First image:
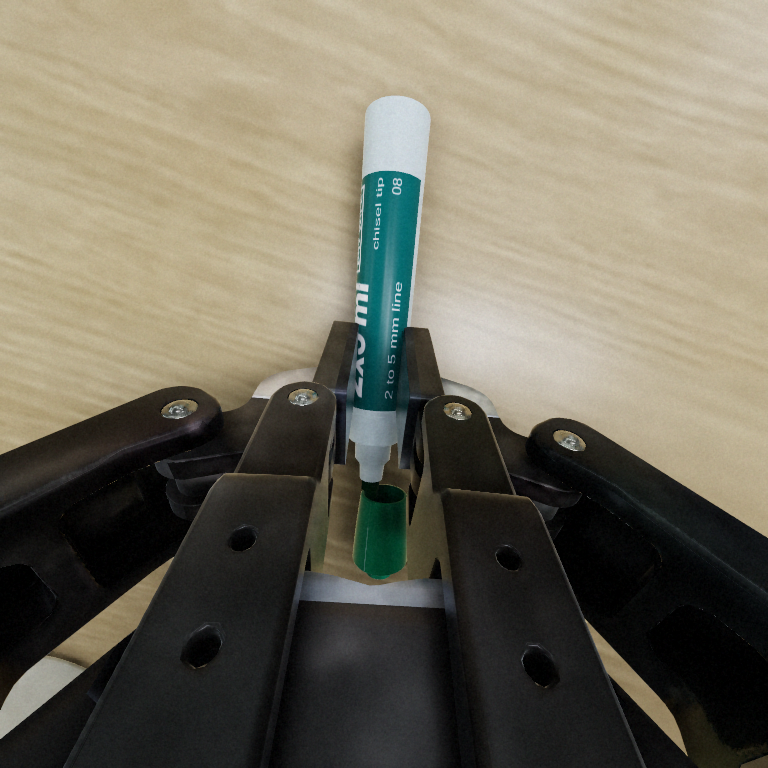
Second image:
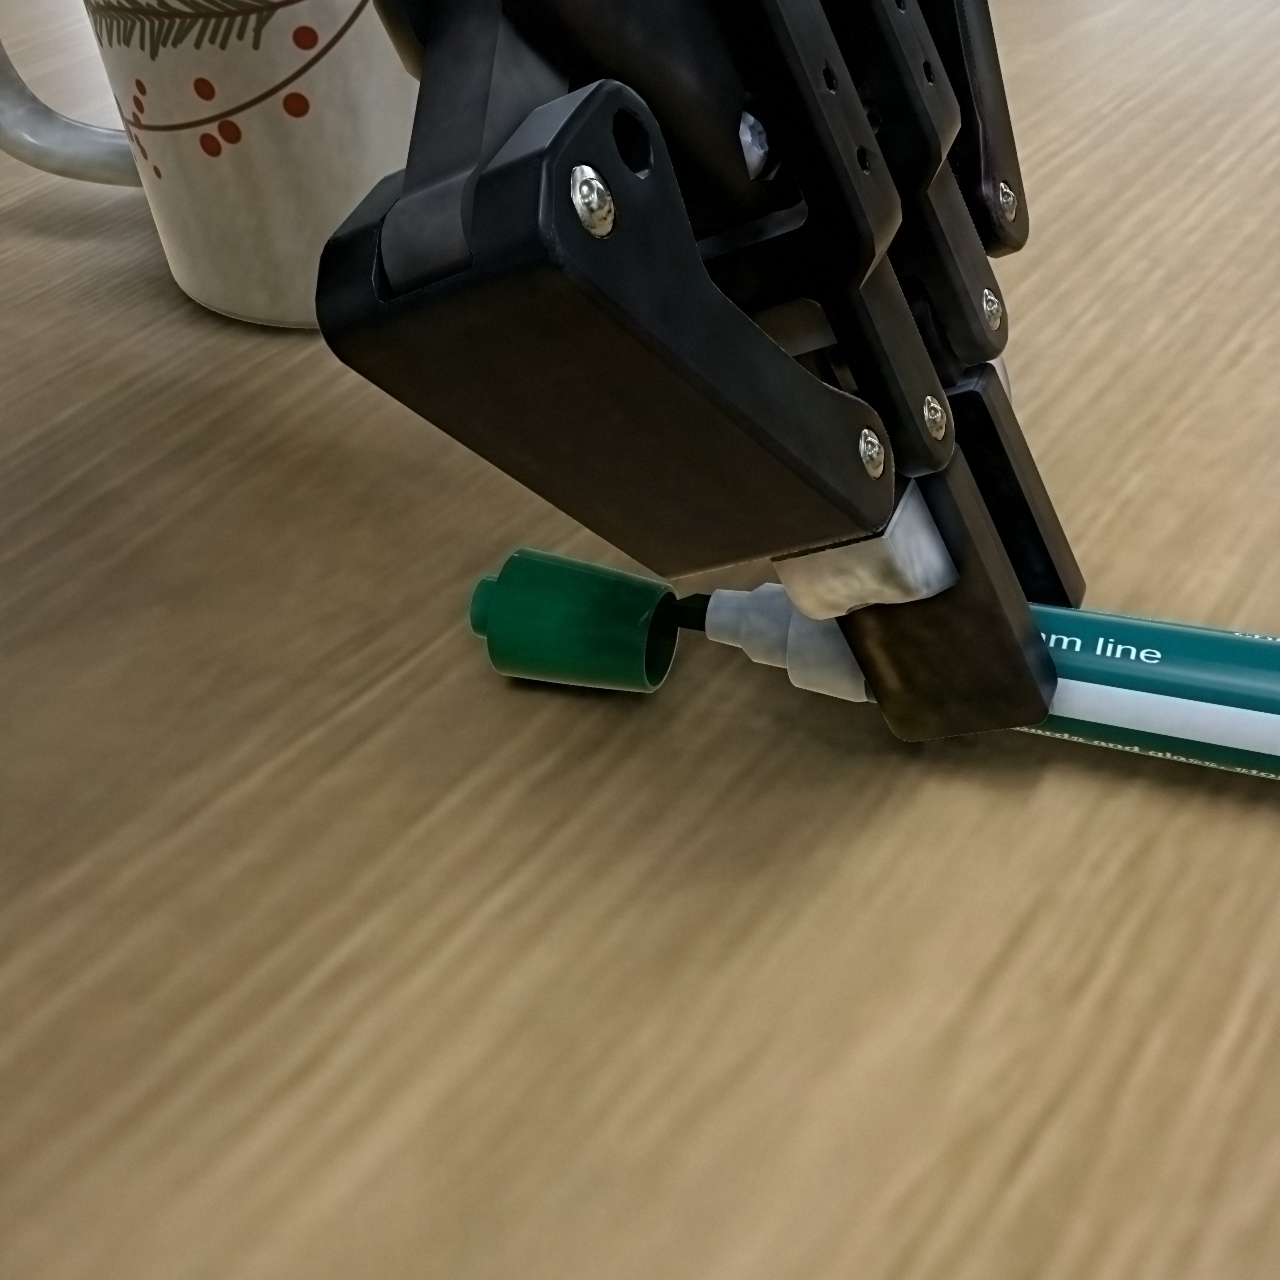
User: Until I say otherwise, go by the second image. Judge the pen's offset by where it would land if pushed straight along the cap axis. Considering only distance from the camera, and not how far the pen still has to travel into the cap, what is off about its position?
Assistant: It is too far from the camera

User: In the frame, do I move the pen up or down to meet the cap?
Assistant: down

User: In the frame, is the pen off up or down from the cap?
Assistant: up
